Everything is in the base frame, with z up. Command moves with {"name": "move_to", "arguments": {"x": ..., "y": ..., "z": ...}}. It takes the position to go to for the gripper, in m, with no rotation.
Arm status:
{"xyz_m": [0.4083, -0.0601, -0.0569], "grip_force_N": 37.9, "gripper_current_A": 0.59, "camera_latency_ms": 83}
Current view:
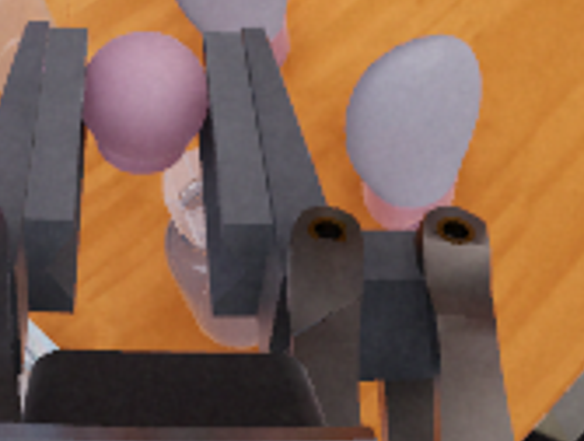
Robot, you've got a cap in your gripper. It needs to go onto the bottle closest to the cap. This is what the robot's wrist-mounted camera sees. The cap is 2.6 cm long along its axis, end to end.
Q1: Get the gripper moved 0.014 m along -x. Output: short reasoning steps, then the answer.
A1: Now at [0.4083, -0.0601, -0.0569]
Move by [-0.0140, 0.0000, 0.0000]
x: 0.4083 - 0.0140 = 0.3943
y: -0.0601 + 0.0000 = -0.0601
z: -0.0569 + 0.0000 = -0.0569
Answer: {"name": "move_to", "arguments": {"x": 0.3943, "y": -0.0601, "z": -0.0569}}
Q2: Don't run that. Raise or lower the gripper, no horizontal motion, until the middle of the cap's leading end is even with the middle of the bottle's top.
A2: {"name": "move_to", "arguments": {"x": 0.4083, "y": -0.0601, "z": -0.0928}}
